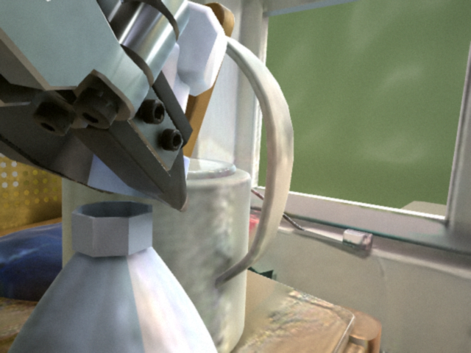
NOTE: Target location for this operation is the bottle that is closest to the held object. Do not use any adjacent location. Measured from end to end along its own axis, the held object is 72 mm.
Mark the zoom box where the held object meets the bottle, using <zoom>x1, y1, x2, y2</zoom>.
<zoom>0, 30, 280, 310</zoom>
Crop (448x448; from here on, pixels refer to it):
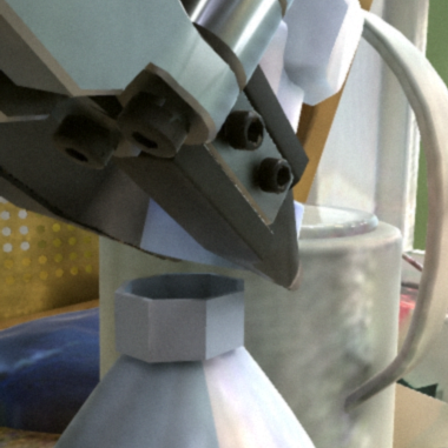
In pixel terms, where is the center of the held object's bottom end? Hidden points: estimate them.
[218, 259]
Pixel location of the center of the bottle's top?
[183, 285]
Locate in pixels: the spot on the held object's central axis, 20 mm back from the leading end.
[236, 171]
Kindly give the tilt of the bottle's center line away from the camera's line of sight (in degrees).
76
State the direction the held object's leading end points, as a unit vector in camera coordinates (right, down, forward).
[-0.19, 0.98, -0.03]
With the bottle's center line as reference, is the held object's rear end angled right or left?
right
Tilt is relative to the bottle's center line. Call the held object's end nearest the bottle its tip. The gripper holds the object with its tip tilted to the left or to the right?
The tip is tilted to the left.
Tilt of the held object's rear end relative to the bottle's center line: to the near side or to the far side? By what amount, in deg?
6 degrees to the far side
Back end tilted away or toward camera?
away
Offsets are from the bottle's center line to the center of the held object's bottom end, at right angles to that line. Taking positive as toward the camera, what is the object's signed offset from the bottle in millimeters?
-1.9 mm
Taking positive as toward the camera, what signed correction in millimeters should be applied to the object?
+1.9 mm
